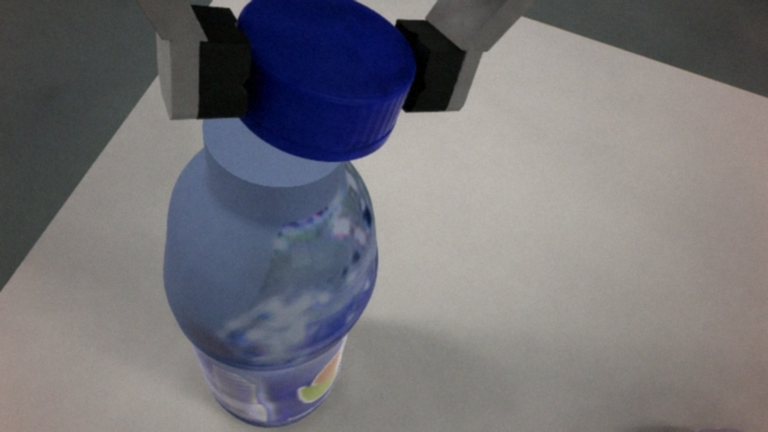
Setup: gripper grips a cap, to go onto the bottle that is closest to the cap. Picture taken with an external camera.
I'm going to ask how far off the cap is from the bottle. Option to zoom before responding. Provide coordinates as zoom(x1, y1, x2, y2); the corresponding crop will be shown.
zoom(140, 0, 540, 400)
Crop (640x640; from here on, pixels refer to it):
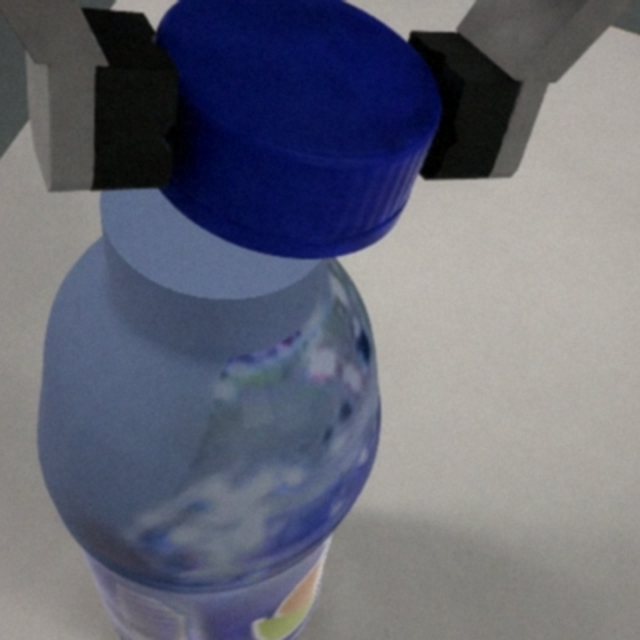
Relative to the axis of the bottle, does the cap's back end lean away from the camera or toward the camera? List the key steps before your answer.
Lower end at (278, 160)
10 mm back along its center line: (292, 107)
If it were straight, that would be at (283, 111)
The difference has a component of 5.6 px away from the camera
At about 5.01 px/mm, that's 5.6 / 5.01 = 1.1 mm
Its back end leans asin(1.1 / 10) = 6° that way, so its lower end points toward the camera
Final answer: Away
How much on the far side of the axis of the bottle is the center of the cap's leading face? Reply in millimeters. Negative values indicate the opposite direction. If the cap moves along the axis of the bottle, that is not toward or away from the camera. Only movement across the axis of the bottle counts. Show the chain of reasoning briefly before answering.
Lower end at (278, 160), bottle at (219, 207)
Gap along the axis ≈ 5.4 mm
Pushed straight on, it lands at (276, 184)
Its miss has a component of 28.3 px away from the camera
Scale that way ≈ 4.97 px/mm
Offset = 28.3 / 4.97 = 5.7 mm
Final answer: 5.7
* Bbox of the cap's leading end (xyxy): [139, 75, 405, 259]
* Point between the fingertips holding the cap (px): (289, 172)
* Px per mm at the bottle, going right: 6.8
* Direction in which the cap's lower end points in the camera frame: [-0.30, 0.59, 0.74]
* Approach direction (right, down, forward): [-0.18, 0.52, 0.84]
